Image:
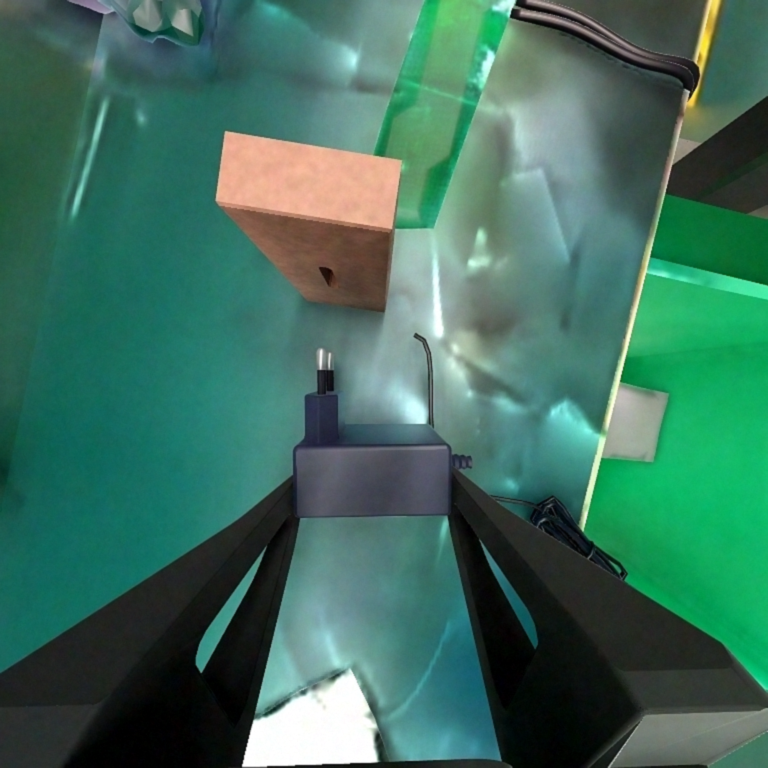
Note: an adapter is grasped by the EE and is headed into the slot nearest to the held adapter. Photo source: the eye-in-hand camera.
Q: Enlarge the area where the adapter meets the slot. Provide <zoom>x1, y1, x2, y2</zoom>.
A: <zoom>140, 230, 450, 540</zoom>
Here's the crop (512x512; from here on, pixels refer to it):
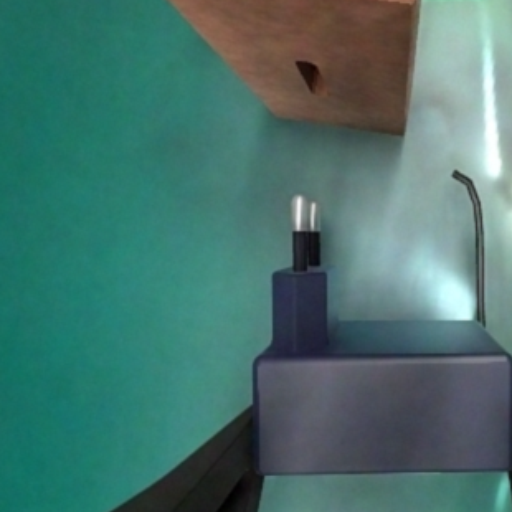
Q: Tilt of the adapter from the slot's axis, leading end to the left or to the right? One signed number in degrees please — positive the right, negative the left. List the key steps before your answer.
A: Leading end at (306, 197)
50 mm back along its center line: (309, 381)
If it were straight, that would be at (280, 381)
The difference has a component of 28.5 px to the right
At about 3.77 px/mm, that's 28.5 / 3.77 = 7.6 mm
Its rear end leans asin(7.6 / 50) = 9° that way, so its leading end points to the left
=> -9
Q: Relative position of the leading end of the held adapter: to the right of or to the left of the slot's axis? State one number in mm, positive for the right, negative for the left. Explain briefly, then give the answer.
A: Leading end at (306, 197), slot at (314, 80)
Gap along the axis ≈ 30.3 mm
Pushed straight in, it lands at (323, 85)
Its miss has a component of 9.6 px to the right
Scale that way ≈ 3.91 px/mm
Offset = 9.6 / 3.91 = 2.5 mm
=> 2.5
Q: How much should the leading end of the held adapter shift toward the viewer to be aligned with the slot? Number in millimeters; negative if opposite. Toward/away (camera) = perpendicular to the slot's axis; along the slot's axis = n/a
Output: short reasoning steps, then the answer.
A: Leading end at (306, 197), slot at (314, 80)
Gap along the axis ≈ 30.3 mm
Pushed straight in, it lands at (323, 85)
Its miss has a component of 2.3 px away from the viewer
Scale that way ≈ 1.27 px/mm
Offset = 2.3 / 1.27 = 1.8 mm
=> 1.8
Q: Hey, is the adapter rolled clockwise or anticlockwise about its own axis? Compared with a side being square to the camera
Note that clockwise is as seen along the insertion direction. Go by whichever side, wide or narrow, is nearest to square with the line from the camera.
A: anticlockwise
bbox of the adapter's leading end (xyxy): [292, 193, 319, 201]
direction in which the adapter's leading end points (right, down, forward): [0.00, -1.00, -0.04]
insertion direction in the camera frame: [0.15, -0.99, -0.02]
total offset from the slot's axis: 3.1 mm
